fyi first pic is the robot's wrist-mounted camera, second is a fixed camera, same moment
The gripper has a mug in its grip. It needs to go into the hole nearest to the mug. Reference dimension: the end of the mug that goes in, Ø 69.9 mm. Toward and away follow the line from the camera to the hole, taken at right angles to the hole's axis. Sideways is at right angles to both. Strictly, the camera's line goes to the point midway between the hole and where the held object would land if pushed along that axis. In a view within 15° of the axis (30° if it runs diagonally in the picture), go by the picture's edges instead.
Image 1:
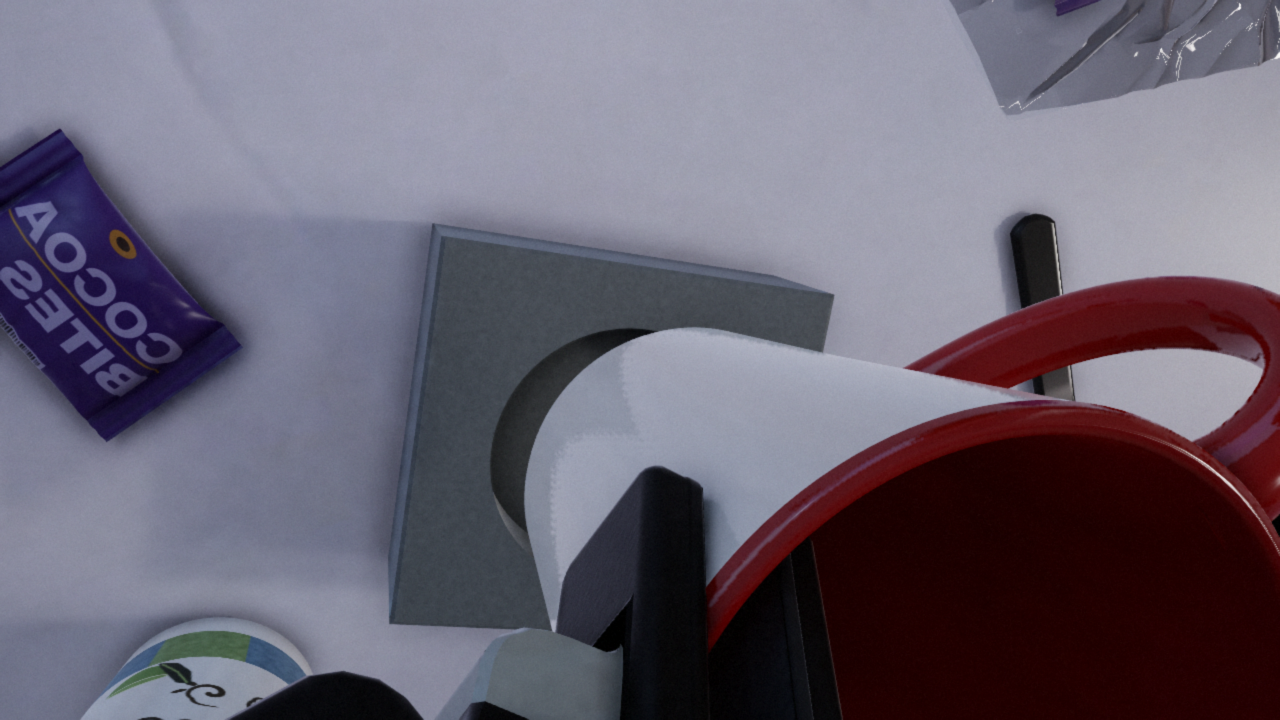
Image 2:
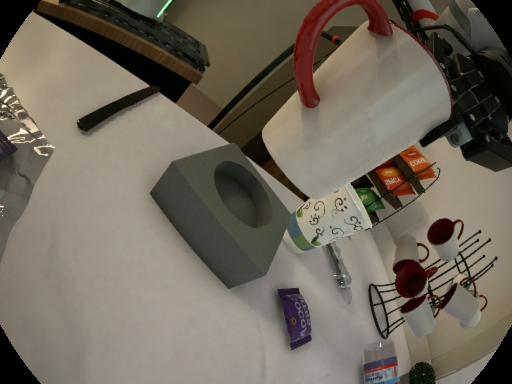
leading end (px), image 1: (678, 481)
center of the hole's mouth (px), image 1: (624, 459)
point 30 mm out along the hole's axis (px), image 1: (653, 497)
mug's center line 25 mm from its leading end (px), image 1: (721, 522)
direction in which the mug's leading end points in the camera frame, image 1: [-0.28, -0.20, 0.94]
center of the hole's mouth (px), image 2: (245, 192)
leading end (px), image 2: (293, 162)
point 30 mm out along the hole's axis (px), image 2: (270, 173)
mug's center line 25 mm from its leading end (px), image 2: (320, 141)
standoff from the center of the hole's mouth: 5.43 cm
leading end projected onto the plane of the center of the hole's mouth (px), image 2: (242, 200)
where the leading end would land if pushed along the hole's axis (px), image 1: (619, 415)
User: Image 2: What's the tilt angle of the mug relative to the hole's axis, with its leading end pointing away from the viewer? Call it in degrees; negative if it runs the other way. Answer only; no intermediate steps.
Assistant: +1
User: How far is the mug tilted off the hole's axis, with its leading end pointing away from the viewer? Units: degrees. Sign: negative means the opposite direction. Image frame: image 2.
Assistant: +1
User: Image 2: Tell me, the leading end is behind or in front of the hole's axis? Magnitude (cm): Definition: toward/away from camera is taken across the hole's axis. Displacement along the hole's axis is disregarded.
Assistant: in front, 1.16 cm
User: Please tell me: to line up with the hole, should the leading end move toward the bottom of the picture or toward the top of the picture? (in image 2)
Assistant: up
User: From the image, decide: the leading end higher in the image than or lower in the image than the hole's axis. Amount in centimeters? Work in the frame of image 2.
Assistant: lower, 0.38 cm
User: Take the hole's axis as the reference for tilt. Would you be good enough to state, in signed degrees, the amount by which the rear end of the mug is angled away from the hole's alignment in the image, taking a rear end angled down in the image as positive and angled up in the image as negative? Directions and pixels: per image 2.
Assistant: -2°
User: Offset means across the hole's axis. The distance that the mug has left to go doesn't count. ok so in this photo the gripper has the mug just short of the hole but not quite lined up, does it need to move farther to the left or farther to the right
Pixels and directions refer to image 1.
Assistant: farther to the right
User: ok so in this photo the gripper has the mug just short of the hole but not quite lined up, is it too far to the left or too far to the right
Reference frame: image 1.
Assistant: too far to the left
